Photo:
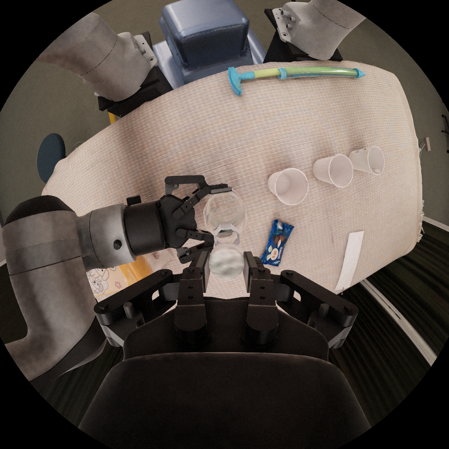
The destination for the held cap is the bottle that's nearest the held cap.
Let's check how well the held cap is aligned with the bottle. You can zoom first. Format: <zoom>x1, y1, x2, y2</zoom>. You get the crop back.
<zoom>180, 200, 280, 300</zoom>
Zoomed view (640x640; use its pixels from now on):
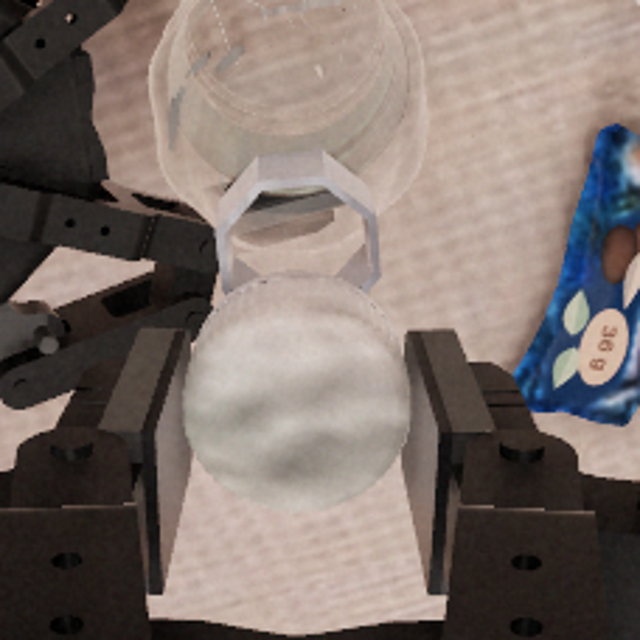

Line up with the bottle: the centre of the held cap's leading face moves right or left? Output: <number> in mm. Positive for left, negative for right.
-0.9

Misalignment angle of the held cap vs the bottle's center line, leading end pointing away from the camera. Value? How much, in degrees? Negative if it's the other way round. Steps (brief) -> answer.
Leading end at (297, 370)
10 mm back along its center line: (297, 396)
If it were straight, that would be at (298, 403)
The difference has a component of 7.4 px toward the camera
At about 6.11 px/mm, that's 7.4 / 6.11 = 1.2 mm
Its rear end leans asin(1.2 / 10) = 7° that way, so its leading end points away from the camera
So: +7

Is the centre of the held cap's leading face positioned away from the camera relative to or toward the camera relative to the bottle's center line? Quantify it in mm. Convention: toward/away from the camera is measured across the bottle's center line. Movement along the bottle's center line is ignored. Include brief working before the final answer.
Leading end at (297, 370), bottle at (298, 254)
Gap along the axis ≈ 8.9 mm
Pushed straight on, it lands at (296, 343)
Its miss has a component of 88.7 px away from the camera
Scale that way ≈ 5.9 px/mm
Offset = 88.7 / 5.9 = 15.0 mm
So: away, 15.0 mm

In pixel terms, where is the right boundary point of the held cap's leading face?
(402, 365)

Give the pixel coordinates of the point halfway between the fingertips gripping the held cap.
(296, 410)

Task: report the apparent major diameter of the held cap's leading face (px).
210 px

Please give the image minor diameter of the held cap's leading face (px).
193 px

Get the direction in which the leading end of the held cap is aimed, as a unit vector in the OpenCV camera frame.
[0.02, -0.18, 0.98]

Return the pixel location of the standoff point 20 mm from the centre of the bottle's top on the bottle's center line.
(301, 311)
